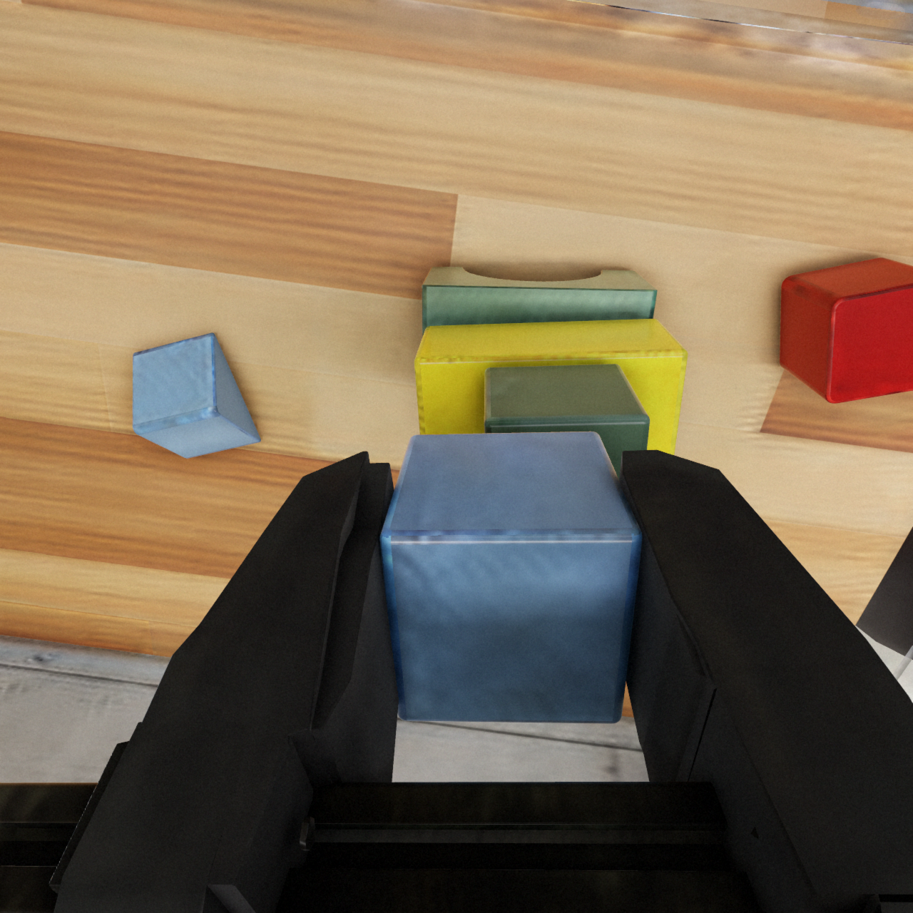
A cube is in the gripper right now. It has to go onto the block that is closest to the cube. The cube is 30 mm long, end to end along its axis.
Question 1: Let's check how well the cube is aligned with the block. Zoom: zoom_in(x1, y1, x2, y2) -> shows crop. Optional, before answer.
zoom_in(280, 150, 800, 670)
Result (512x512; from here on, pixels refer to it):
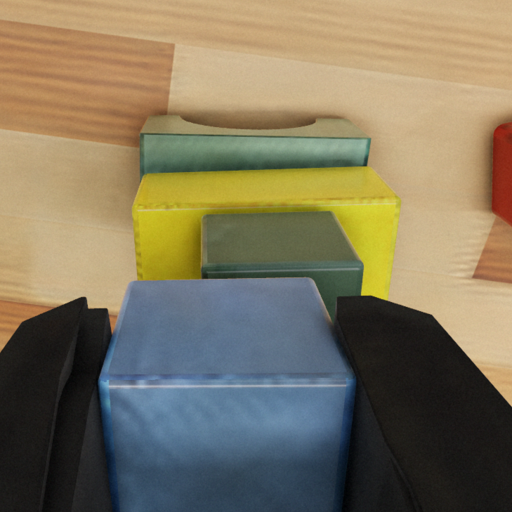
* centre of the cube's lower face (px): [219, 356]
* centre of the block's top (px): [279, 335]
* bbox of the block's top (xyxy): [199, 262, 366, 400]
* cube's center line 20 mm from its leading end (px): [223, 429]
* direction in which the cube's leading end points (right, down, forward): [0.04, -0.41, 0.91]

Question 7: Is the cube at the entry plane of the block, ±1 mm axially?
no
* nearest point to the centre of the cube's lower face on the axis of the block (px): [288, 378]
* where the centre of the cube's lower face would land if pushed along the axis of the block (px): [218, 316]

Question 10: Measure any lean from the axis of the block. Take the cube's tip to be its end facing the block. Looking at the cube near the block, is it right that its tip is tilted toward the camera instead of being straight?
No

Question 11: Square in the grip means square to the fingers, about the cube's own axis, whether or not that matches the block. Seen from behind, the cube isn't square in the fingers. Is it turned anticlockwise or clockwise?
clockwise

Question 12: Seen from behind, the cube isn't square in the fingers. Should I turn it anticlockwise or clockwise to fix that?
anticlockwise

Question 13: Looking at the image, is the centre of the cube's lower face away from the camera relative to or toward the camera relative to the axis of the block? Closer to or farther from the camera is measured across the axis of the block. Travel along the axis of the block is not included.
toward

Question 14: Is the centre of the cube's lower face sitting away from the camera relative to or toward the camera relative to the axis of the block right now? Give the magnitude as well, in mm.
toward, 5.8 mm

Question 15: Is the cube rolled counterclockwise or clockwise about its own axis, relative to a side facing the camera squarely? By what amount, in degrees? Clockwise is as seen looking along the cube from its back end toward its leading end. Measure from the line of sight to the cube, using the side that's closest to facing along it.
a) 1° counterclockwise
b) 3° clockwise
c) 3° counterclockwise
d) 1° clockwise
b

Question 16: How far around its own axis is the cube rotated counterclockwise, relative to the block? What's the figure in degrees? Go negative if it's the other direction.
-1
